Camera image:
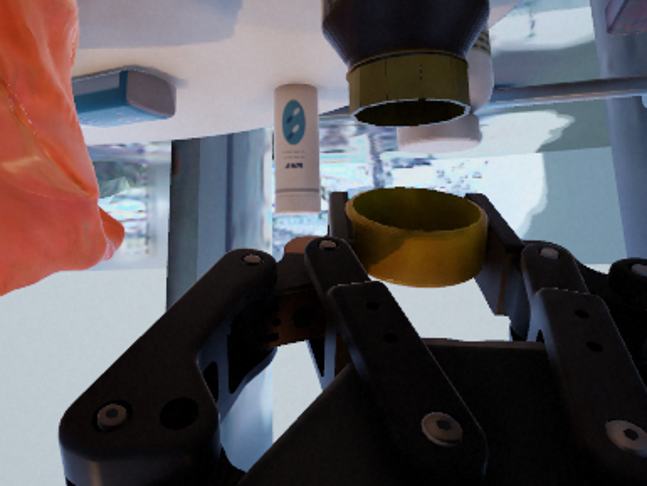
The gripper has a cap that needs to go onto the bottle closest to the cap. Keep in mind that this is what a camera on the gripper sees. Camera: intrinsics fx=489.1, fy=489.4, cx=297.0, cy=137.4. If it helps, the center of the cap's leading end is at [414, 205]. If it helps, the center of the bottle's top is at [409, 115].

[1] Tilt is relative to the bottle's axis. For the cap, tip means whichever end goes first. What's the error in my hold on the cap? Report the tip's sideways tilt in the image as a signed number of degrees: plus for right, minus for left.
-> 7°
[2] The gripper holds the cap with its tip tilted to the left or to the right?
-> The tip is tilted to the right.
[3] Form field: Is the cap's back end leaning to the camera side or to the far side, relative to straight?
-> The back end leans 23° to the far side.
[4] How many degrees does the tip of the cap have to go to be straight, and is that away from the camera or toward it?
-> 23°, away from the camera
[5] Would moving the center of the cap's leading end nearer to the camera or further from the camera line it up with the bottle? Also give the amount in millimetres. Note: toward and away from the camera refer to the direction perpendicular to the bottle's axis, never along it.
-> Nearer, 3.9 mm
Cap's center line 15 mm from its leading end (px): [411, 251]
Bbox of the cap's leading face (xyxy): [345, 184, 488, 234]
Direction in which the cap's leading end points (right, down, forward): [0.01, -0.98, -0.22]
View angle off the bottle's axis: 76°
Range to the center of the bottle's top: 15.4 cm
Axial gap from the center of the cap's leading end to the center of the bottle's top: 27.3 mm
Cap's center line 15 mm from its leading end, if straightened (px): [417, 256]
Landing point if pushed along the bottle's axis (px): [409, 118]
